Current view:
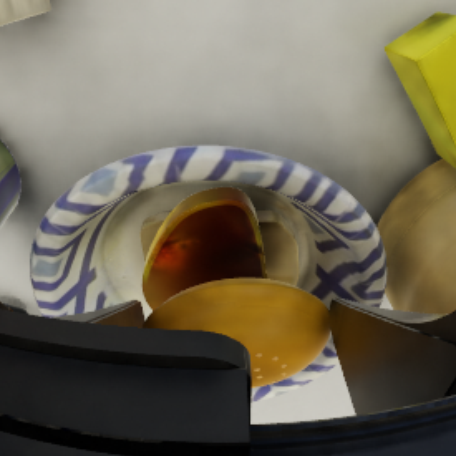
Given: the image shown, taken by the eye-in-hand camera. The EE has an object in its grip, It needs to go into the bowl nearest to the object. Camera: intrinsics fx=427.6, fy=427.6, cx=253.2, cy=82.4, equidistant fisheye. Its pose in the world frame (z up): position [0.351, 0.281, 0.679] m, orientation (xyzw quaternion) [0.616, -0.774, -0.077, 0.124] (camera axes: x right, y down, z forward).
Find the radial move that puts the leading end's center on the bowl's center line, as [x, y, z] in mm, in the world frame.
[1.3, 9.9, 0.0]
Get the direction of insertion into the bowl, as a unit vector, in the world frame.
[0.00, 0.00, -1.00]
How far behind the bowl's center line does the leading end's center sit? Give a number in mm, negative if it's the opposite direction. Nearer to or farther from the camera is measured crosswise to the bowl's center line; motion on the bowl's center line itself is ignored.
-0.9
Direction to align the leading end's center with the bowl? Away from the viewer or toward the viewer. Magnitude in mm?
Away, 0.9 mm
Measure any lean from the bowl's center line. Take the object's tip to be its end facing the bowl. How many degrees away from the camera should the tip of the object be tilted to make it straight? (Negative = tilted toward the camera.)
10°
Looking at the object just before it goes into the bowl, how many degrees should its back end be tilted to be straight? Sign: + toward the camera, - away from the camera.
+10°
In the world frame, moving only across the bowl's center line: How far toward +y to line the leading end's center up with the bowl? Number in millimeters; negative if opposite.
9.9
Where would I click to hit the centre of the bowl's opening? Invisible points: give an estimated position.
x=208, y=316
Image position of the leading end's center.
x=234, y=327
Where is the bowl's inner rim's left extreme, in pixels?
x=54, y=310
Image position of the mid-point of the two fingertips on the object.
x=233, y=311
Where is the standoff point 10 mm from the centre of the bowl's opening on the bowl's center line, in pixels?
x=209, y=333
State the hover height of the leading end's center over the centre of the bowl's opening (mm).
7.8 mm
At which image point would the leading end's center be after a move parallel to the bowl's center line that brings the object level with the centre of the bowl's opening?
x=233, y=313
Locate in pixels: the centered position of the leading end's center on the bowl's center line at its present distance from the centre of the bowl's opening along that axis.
x=209, y=329
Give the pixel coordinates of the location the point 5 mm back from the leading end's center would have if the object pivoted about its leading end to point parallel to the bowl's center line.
x=235, y=336
